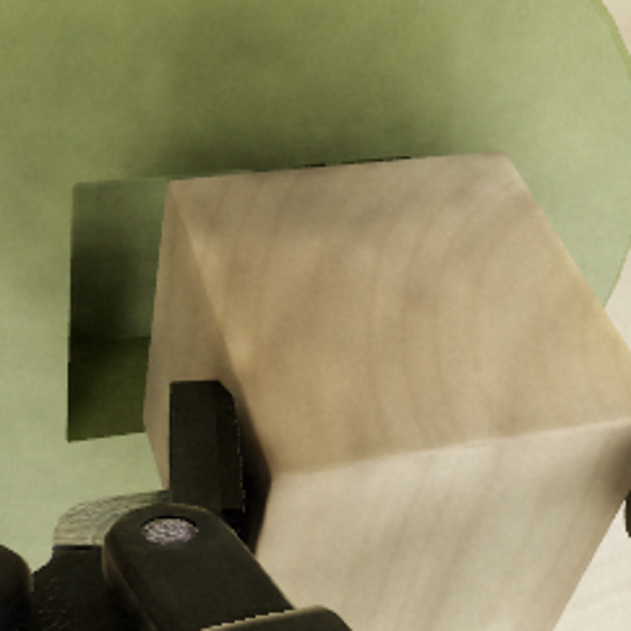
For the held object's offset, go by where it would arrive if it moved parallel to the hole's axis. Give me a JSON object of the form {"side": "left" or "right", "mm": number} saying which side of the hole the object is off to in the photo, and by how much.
{"side": "right", "mm": 12.6}
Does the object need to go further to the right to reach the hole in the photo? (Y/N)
N
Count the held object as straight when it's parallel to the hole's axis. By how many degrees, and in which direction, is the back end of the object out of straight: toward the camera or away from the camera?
5°, away from the camera
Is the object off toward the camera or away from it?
toward
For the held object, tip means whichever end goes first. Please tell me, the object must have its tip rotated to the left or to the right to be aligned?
To the left.
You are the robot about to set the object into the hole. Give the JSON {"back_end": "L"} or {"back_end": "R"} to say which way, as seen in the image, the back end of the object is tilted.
{"back_end": "L"}
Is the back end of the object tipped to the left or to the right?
left
